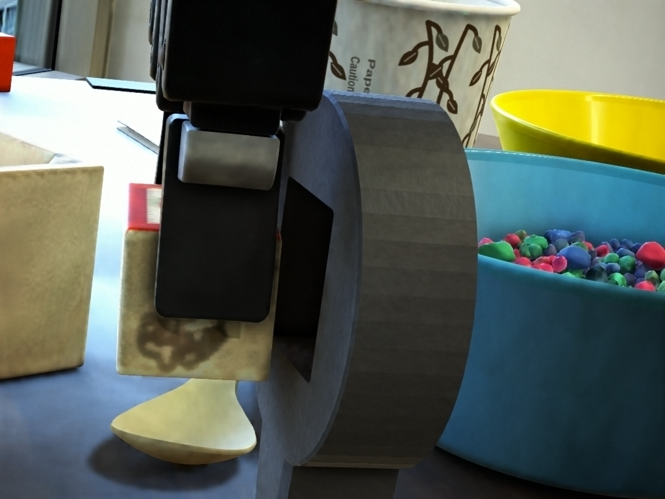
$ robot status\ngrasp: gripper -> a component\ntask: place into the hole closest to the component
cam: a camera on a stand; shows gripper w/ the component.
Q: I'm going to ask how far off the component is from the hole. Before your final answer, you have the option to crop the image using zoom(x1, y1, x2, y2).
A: zoom(40, 139, 400, 499)
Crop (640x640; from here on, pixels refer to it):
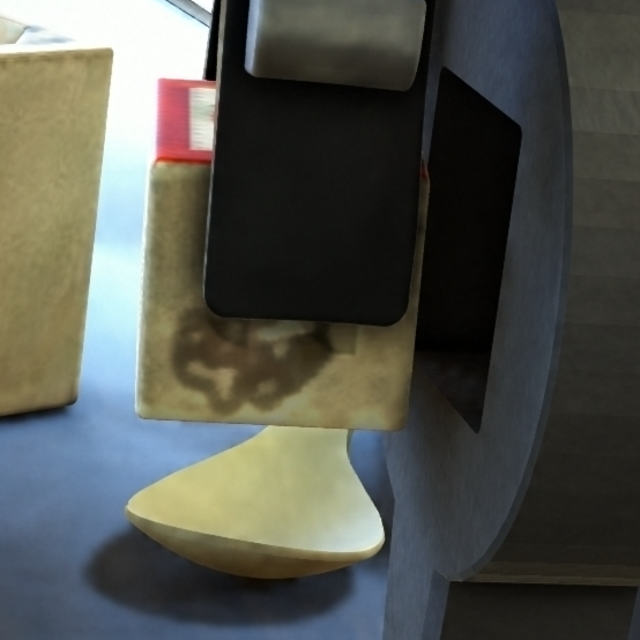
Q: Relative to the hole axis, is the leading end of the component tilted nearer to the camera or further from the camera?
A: Nearer
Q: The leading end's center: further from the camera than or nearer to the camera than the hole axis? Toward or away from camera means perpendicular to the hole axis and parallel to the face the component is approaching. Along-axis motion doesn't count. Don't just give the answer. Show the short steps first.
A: Leading end at (409, 258), hole at (459, 244)
Gap along the axis ≈ 4.4 mm
Pushed straight in, it lands at (446, 261)
Its miss has a component of 12.0 px further from the camera
Scale that way ≈ 2.52 px/mm
Offset = 12.0 / 2.52 = 4.8 mm
Answer: Further
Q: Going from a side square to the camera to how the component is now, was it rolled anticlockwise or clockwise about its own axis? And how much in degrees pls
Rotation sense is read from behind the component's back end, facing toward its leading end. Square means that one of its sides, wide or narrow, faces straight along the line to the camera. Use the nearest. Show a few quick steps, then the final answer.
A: Across its leading end, its midline runs from (397, 382) to (421, 130)
Square to the camera, that would run from (401, 395) to (416, 122)
So it's rolled about 22° clockwise
Answer: 22° clockwise
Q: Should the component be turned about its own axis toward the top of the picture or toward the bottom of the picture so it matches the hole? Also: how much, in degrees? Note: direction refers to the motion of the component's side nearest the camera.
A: 7° up
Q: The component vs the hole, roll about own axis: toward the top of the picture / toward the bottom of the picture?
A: Down
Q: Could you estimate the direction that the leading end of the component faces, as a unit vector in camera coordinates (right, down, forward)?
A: [0.99, 0.06, 0.13]
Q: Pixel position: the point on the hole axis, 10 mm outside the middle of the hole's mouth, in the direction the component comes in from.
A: (372, 238)
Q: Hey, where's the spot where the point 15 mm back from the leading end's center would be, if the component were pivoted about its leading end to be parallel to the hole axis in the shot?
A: (278, 250)
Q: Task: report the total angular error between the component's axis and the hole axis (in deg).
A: 10
